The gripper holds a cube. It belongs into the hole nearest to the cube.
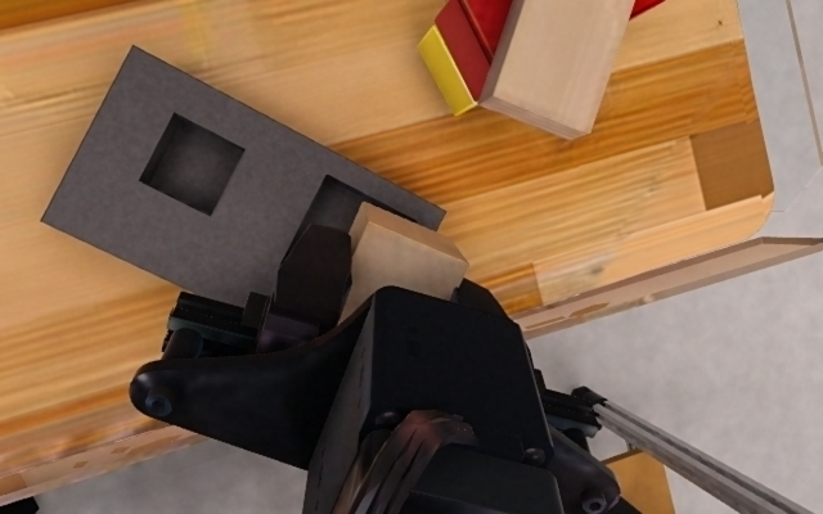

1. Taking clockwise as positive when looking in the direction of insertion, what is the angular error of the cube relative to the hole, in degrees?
-4°
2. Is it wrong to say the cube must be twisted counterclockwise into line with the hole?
Yes
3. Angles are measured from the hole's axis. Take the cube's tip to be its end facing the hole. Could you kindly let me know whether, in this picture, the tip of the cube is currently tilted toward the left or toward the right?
The tip is tilted toward the right.
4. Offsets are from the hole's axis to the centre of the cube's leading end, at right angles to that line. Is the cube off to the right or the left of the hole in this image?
The right
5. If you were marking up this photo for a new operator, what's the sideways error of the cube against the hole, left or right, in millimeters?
Right, 10.8 mm
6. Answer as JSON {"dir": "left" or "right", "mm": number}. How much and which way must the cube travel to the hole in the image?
{"dir": "left", "mm": 10.8}
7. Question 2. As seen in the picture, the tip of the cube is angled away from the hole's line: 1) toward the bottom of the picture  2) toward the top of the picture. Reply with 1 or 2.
2
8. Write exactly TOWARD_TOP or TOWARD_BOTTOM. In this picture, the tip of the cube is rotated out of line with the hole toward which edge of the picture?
TOWARD_TOP
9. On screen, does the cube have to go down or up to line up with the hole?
Up
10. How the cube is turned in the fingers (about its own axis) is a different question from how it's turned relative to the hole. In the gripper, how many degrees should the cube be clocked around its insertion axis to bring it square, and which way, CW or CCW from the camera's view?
6° CCW
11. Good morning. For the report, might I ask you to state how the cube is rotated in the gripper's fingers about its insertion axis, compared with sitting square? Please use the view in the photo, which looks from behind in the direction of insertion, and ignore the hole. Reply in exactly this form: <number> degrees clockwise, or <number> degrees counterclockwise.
6 degrees clockwise
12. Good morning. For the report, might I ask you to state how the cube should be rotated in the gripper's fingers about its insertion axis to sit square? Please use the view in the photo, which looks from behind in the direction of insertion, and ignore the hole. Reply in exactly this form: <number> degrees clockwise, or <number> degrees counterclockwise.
6 degrees counterclockwise
